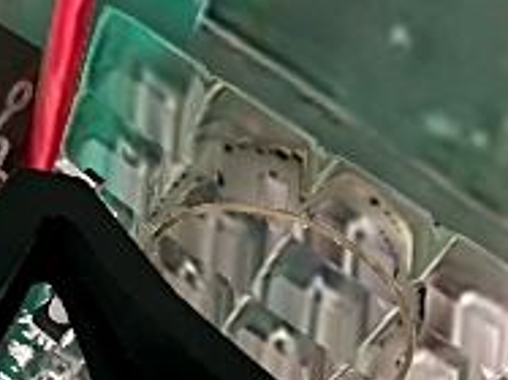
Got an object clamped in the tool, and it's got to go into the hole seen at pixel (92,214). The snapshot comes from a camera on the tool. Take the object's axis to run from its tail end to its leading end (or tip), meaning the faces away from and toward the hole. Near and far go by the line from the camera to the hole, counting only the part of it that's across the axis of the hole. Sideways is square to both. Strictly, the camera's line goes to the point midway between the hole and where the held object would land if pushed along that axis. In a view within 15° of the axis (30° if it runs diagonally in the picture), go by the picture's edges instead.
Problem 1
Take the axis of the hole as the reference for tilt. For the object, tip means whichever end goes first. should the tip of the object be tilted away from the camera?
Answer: no

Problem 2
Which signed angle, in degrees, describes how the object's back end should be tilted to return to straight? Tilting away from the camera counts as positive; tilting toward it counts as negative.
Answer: +7°

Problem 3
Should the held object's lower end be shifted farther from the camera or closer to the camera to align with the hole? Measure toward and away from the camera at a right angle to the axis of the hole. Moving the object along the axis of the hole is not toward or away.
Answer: Farther

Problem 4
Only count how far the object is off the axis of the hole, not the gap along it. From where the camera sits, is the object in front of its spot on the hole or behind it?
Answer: in front

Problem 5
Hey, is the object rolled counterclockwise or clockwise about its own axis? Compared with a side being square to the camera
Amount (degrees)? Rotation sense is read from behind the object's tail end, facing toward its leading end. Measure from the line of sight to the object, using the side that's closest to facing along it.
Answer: 23° counterclockwise

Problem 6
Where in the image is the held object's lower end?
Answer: [89, 190]

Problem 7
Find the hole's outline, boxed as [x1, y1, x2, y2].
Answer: [43, 155, 146, 271]

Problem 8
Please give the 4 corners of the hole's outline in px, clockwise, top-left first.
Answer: [61, 155], [146, 220], [121, 271], [43, 209]

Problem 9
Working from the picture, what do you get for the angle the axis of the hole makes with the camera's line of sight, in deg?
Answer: 52

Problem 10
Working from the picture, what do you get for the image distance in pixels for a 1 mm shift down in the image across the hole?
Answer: 4.6

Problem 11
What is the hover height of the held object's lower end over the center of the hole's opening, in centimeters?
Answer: 0.4

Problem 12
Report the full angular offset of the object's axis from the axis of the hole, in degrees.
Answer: 8
